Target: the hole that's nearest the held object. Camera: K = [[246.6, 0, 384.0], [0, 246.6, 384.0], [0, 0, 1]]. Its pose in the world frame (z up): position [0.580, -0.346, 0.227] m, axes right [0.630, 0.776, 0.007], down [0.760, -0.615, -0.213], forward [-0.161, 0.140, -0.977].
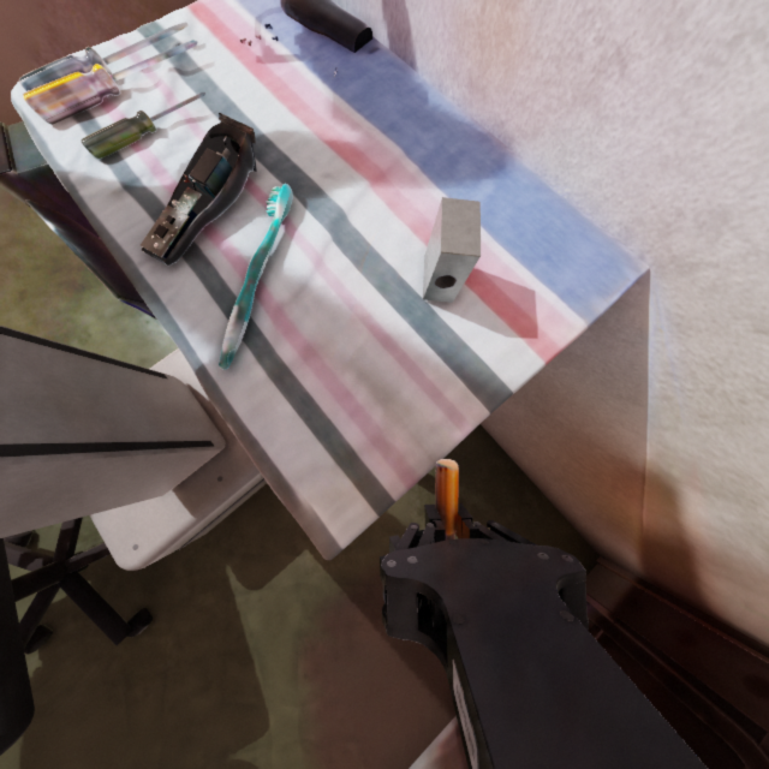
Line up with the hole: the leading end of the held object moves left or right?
left
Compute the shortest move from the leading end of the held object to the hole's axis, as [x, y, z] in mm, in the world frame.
[-2.6, -2.8, 1.1]
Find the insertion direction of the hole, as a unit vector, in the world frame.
[-0.73, 0.68, 0.00]
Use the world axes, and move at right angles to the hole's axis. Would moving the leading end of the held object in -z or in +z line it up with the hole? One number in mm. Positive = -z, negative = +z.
-1
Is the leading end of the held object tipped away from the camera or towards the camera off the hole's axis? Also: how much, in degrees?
15.2° towards
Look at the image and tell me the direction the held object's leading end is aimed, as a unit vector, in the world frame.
[-0.76, 0.60, 0.25]
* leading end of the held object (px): (446, 460)
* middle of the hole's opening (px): (445, 282)
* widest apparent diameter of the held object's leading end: 20 px
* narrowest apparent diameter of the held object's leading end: 6 px
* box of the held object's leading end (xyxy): [437, 457, 456, 463]
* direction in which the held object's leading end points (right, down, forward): [-0.01, -1.00, -0.04]
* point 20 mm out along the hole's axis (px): (444, 305)
